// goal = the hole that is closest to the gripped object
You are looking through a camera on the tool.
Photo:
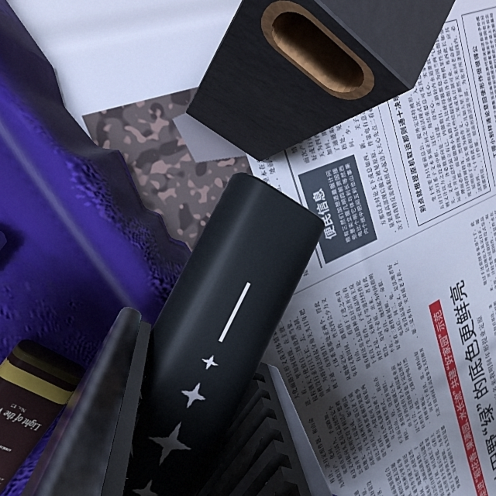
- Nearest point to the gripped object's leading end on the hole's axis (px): (251, 185)
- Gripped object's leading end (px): (280, 200)
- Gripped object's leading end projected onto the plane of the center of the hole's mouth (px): (345, 70)

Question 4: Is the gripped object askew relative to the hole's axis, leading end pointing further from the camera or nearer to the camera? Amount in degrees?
0°
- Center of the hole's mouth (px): (317, 56)

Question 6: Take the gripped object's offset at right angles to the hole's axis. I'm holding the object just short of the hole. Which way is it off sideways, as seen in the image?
Right.

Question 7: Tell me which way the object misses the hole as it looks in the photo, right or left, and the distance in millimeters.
Right, 6.4 millimeters
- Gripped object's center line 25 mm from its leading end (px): (221, 317)
